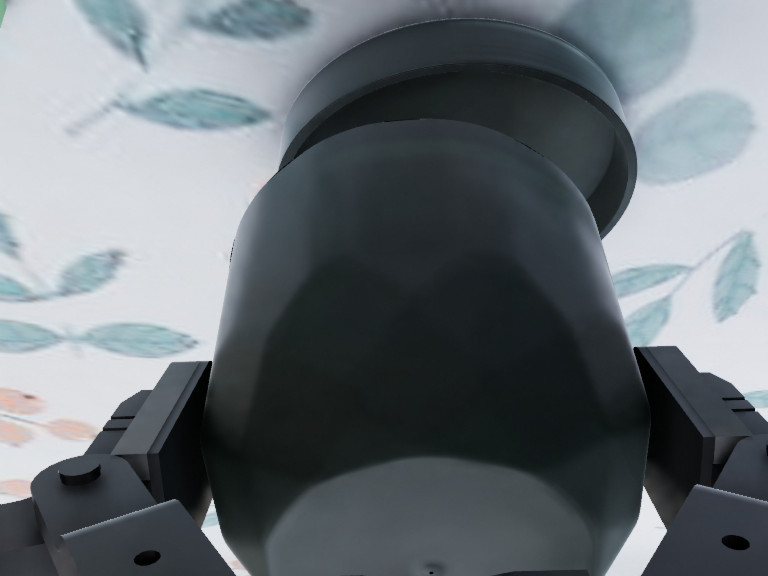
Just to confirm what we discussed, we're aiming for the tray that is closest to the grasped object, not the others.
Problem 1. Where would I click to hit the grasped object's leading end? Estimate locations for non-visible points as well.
[416, 291]

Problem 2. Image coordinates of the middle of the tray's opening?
[454, 200]

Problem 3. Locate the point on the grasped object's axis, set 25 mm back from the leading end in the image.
[420, 371]

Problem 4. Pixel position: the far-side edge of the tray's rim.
[459, 293]

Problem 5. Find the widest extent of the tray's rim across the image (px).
345

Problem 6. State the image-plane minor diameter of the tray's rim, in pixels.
218

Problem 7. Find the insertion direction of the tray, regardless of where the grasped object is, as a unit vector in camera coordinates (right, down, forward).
[-0.03, -0.83, 0.55]

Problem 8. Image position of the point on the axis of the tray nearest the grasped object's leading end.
[465, 312]

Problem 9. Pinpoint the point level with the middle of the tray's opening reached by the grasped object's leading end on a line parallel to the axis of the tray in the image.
[409, 177]

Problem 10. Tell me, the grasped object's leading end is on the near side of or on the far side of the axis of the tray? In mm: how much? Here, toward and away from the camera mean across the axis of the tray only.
9.7 mm to the near side

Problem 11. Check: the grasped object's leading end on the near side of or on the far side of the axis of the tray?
Near side

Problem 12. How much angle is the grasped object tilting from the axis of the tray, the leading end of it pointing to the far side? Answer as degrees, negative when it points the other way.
21

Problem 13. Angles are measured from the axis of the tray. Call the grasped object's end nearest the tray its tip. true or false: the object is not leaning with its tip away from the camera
false
